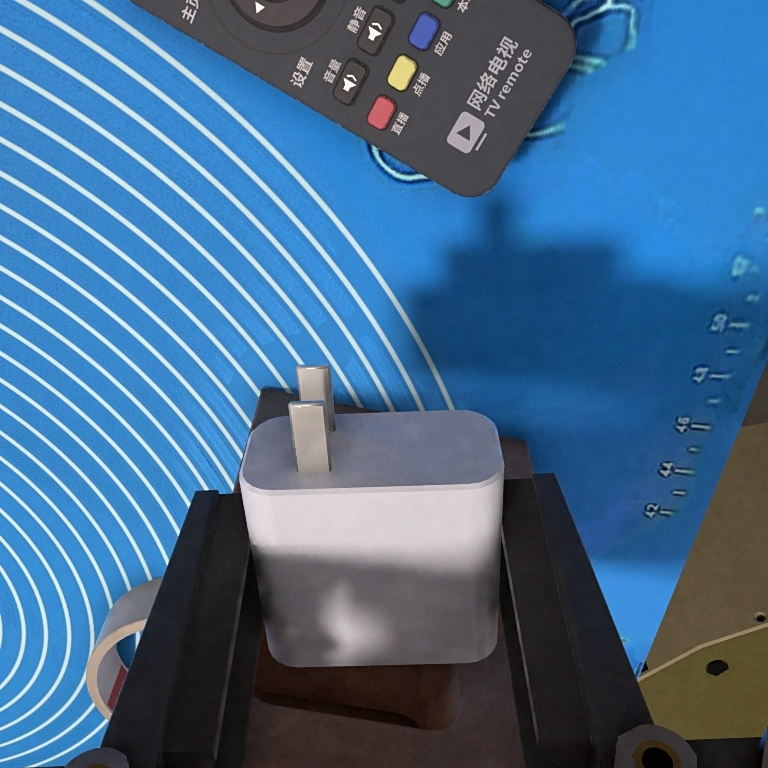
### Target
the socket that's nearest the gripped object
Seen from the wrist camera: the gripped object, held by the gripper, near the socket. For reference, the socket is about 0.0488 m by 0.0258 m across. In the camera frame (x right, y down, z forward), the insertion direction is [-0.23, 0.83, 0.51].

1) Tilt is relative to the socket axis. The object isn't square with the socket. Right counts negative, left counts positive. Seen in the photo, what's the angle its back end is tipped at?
15°
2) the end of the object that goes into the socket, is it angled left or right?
right
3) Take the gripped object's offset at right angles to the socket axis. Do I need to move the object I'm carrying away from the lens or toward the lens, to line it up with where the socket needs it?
I need to move it toward the lens.
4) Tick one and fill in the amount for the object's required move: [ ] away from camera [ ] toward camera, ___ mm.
Toward camera, 0.7 mm
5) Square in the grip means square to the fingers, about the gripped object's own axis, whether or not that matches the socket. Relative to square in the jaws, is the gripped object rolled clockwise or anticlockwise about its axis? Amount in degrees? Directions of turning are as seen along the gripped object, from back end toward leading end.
1° clockwise
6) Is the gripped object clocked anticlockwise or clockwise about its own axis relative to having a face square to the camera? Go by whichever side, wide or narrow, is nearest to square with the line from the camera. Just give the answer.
clockwise
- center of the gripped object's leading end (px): (382, 618)
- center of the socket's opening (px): (354, 667)
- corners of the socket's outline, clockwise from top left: (256, 605), (455, 640), (462, 735), (237, 699)
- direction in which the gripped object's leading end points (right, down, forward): [0.05, 0.86, 0.52]
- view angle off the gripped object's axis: 43°
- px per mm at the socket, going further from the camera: 3.6
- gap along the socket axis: 16.8 mm
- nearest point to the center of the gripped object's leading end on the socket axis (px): (371, 616)
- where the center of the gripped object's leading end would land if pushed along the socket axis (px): (366, 669)
